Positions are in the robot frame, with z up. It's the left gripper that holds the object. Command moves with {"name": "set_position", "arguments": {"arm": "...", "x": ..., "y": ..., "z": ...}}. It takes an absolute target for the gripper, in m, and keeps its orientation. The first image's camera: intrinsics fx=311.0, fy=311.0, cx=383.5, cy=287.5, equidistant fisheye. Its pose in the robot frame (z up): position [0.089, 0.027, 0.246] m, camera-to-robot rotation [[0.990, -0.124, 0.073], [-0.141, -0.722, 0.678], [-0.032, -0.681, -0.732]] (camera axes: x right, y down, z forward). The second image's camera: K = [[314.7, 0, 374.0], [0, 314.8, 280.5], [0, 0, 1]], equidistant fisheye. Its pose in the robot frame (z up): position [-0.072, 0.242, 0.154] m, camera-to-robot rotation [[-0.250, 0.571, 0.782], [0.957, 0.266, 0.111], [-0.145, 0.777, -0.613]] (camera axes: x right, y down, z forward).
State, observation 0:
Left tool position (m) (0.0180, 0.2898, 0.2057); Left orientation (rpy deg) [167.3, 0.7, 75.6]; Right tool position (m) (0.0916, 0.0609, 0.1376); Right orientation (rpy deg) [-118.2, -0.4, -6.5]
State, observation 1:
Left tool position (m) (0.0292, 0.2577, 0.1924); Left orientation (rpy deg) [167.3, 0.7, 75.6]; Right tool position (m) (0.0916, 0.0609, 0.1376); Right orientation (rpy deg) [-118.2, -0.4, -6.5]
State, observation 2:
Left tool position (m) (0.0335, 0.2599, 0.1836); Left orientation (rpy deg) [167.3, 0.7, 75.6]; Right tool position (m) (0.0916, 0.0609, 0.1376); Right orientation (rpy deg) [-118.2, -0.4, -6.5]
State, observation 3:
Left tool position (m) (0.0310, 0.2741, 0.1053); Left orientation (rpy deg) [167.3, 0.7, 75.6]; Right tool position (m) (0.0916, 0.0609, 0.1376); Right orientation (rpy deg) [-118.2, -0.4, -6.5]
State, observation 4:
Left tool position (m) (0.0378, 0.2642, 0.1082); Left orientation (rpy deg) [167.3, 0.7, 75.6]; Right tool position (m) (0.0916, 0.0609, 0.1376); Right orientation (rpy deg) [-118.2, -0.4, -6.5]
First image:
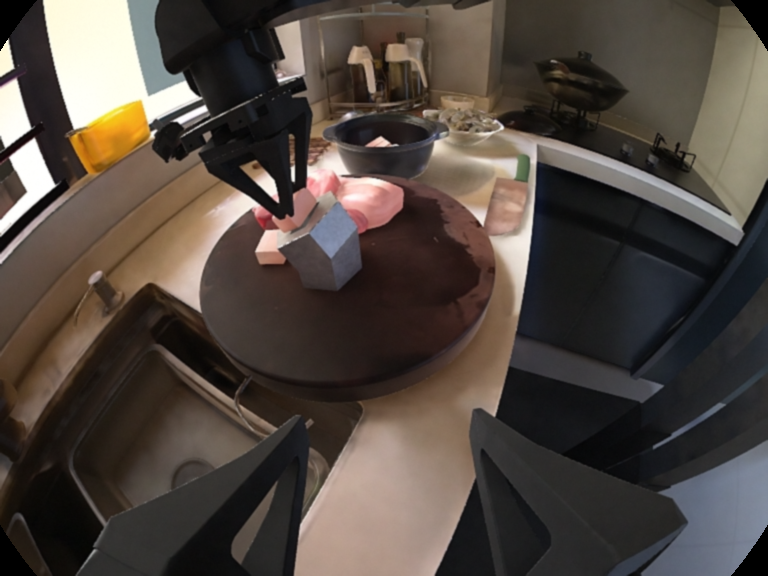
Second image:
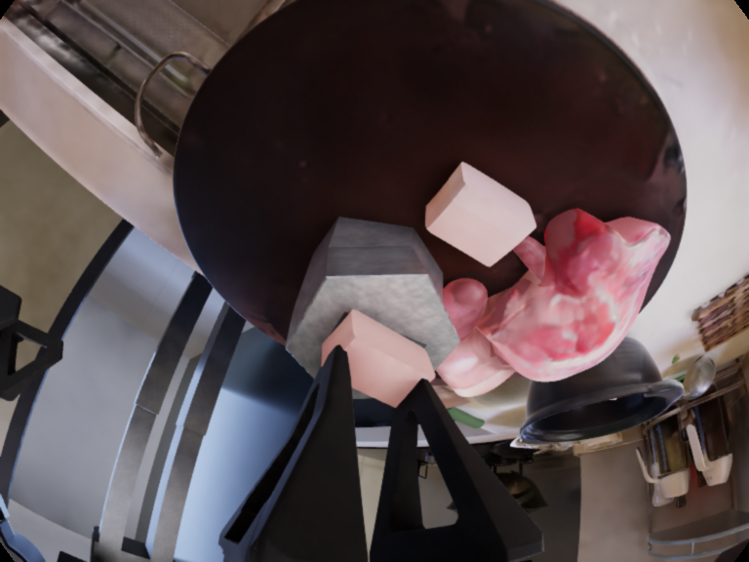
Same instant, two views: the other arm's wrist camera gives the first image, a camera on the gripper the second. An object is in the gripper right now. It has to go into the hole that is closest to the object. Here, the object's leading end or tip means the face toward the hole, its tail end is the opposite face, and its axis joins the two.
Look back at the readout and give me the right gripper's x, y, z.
(0.0916, 0.0609, 0.1376)
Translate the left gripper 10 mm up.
{"name": "set_position", "arguments": {"arm": "left", "x": 0.0378, "y": 0.2642, "z": 0.1182}}
